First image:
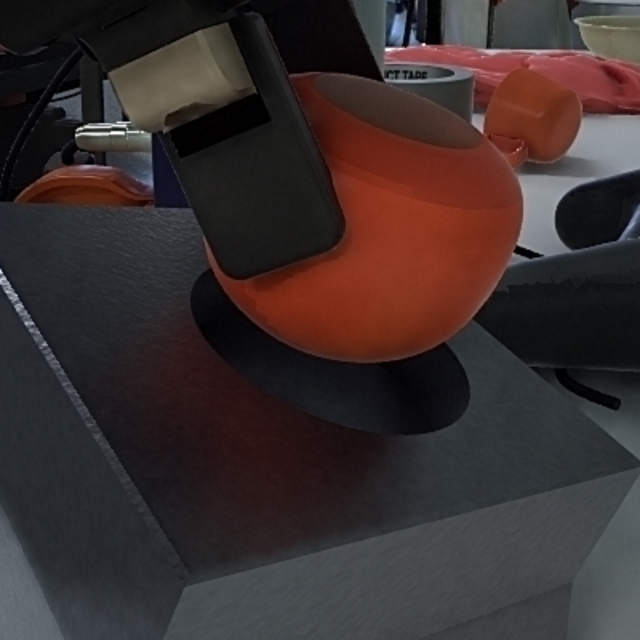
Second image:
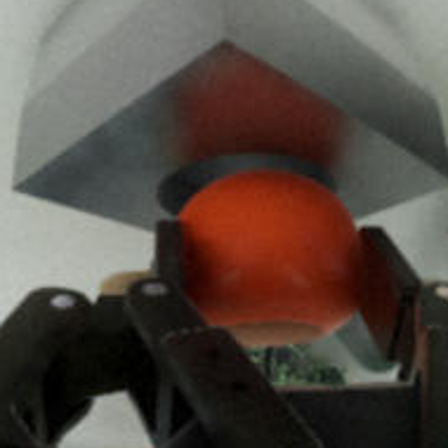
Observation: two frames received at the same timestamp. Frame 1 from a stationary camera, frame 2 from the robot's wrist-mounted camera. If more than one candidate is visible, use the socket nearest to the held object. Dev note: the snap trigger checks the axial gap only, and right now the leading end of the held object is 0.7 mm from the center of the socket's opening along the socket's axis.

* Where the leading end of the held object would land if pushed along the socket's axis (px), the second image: [262, 189]
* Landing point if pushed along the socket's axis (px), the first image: [313, 317]
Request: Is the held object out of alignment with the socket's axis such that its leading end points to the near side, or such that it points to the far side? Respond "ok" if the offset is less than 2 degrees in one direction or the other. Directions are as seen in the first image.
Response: ok
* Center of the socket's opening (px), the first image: [331, 336]
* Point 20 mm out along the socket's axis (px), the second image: [249, 257]
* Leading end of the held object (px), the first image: [314, 314]
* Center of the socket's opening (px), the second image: [247, 196]
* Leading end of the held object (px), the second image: [262, 191]
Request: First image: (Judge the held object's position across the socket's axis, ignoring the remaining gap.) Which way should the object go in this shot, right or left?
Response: It should go right.
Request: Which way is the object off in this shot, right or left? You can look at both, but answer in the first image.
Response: It's off to the left.
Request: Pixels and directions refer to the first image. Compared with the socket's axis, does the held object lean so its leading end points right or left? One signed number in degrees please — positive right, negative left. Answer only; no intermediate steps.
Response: 1
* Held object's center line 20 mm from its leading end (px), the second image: [264, 254]
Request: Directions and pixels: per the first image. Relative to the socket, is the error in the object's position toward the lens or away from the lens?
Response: Away from the lens
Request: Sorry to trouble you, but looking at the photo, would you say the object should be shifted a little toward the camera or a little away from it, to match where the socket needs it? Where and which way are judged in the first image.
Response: toward
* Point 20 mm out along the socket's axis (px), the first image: [370, 245]
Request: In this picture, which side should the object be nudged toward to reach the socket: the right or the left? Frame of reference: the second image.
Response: It should be nudged toward the left.
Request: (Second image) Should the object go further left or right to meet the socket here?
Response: left
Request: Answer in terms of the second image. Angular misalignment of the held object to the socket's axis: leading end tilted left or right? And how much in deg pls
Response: 1 degree right
